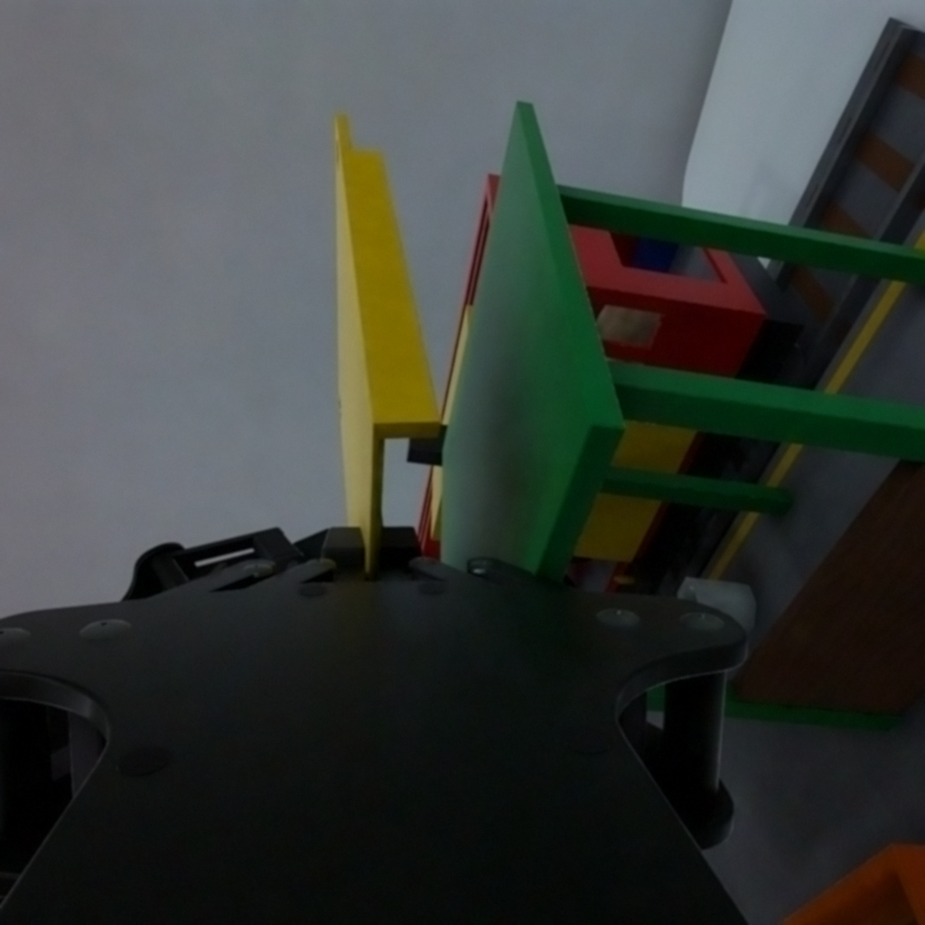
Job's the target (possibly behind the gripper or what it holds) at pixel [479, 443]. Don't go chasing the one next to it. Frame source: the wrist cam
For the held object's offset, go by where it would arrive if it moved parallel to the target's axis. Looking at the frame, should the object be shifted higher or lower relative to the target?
Higher
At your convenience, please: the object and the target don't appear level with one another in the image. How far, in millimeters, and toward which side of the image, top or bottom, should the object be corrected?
Toward the top, 0.8 mm
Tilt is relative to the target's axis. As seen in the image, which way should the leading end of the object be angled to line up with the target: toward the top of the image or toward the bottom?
bottom
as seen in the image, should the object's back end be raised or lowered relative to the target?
it should be raised.
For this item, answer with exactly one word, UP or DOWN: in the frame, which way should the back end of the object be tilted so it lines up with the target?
UP
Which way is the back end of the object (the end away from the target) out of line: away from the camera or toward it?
Toward it
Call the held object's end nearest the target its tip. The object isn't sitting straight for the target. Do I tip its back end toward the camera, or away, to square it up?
Away
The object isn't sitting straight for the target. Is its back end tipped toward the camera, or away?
Toward
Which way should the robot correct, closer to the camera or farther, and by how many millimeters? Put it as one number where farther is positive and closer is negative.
+21.8 mm
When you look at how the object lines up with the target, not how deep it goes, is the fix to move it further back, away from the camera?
Yes
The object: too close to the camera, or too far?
Too close
